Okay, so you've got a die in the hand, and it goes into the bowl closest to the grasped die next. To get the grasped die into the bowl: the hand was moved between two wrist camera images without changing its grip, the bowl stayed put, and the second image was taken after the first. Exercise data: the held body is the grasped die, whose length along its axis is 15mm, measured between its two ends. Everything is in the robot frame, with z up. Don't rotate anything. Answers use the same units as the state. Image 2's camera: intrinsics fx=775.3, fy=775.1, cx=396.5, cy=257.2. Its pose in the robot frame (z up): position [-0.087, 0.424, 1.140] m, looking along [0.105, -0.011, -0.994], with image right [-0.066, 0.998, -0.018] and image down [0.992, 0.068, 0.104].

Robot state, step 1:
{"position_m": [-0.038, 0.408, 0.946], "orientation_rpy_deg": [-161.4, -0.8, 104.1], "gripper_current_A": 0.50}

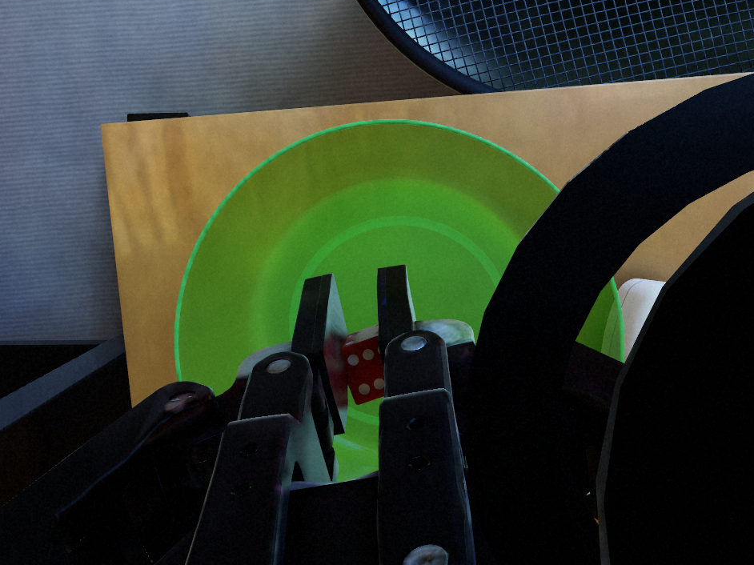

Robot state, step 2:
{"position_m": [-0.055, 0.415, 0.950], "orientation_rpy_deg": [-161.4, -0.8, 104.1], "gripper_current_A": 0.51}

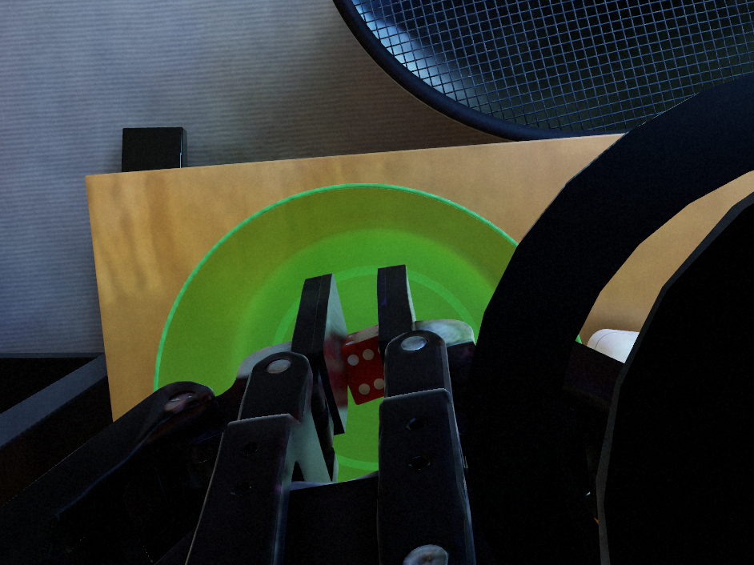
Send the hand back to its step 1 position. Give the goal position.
[-0.038, 0.408, 0.946]
